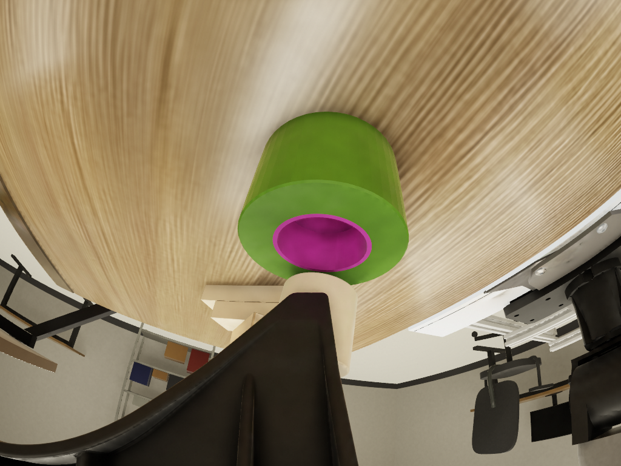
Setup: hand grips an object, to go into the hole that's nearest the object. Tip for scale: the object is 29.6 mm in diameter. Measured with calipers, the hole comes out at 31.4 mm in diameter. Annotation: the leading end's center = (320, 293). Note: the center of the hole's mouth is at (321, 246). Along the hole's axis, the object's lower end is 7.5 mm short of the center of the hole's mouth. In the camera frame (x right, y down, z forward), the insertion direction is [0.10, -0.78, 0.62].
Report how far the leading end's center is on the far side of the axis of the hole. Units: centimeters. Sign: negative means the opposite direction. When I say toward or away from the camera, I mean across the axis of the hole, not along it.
2.14
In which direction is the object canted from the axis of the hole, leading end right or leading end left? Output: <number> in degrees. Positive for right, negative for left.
5
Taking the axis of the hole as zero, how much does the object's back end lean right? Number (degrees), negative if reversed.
-5
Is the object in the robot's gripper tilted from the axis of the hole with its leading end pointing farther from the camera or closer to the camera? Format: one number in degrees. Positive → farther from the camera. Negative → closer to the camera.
6
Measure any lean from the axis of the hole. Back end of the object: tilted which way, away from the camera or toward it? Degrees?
Toward the camera, 6°
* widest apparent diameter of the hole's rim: 90 px
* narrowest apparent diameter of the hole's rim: 52 px
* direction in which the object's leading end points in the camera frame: [0.18, -0.70, 0.69]
